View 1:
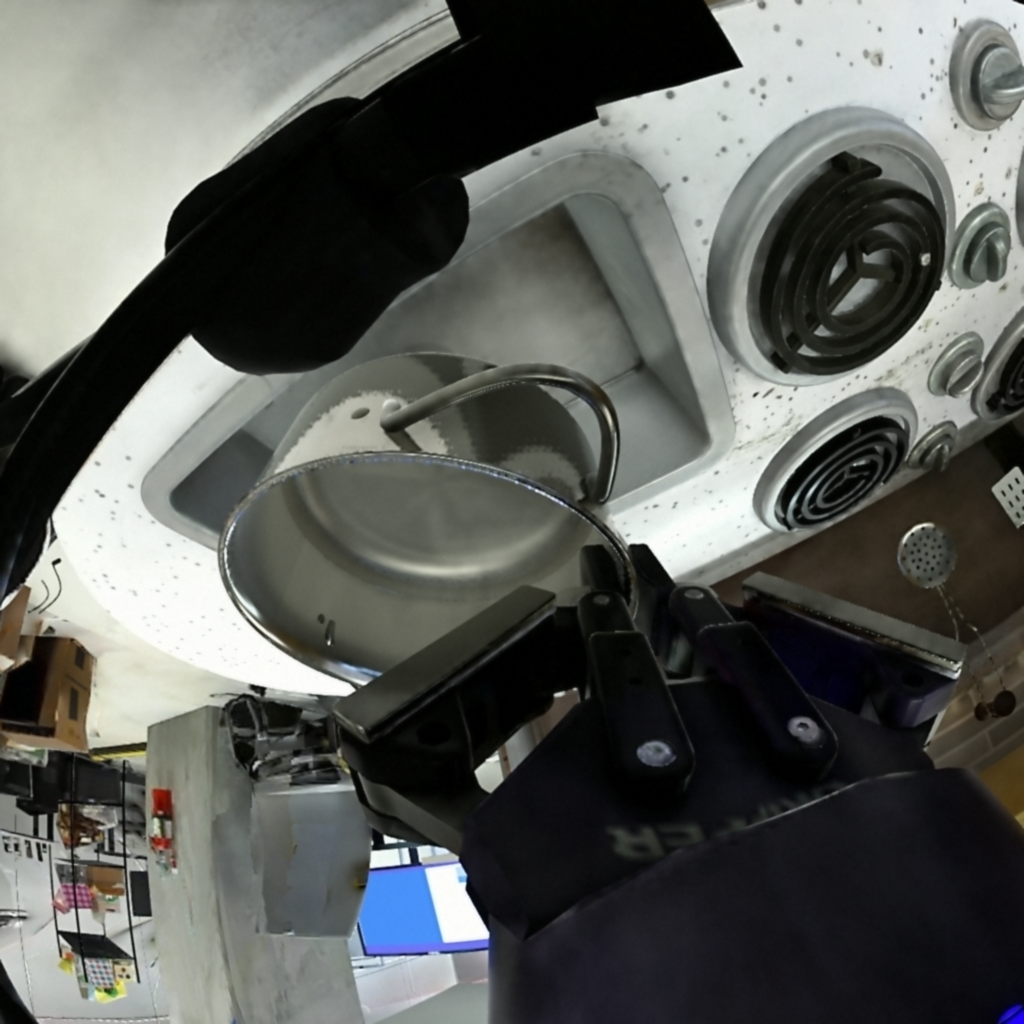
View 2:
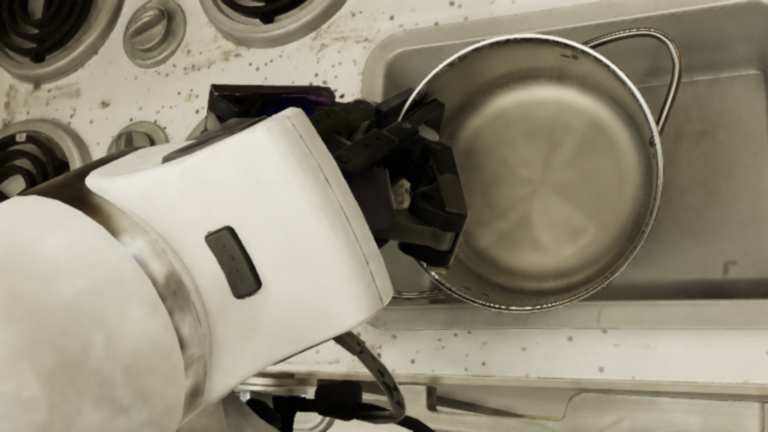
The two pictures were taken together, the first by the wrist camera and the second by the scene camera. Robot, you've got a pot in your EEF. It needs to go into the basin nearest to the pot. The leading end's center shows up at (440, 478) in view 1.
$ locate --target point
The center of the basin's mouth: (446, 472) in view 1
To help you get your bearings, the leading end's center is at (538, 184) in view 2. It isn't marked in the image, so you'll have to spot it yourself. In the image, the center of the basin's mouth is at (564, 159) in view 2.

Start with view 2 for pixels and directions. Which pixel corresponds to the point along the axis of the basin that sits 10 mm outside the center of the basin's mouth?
(559, 153)
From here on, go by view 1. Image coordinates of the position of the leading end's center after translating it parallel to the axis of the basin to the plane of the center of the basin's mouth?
(435, 438)
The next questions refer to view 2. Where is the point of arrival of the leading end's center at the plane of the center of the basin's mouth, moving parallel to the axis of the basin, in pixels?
(548, 195)
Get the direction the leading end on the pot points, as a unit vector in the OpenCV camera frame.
[0.32, 0.05, 0.95]
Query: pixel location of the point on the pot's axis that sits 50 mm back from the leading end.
(522, 175)
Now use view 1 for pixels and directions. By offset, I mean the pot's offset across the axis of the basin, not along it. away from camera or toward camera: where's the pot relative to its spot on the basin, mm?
toward camera, 21.5 mm
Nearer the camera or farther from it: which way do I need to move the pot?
Farther from it.
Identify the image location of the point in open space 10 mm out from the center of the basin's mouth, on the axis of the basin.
(449, 489)
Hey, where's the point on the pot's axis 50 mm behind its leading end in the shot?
(426, 586)
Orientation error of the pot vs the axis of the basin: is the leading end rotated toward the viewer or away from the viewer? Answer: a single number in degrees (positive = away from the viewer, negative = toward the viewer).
8
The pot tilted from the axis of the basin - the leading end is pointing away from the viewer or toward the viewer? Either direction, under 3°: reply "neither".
away
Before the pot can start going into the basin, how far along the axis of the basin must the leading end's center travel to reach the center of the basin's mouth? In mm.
21.7 mm
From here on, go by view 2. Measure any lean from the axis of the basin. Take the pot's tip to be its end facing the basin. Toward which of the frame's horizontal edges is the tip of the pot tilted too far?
Toward the top edge
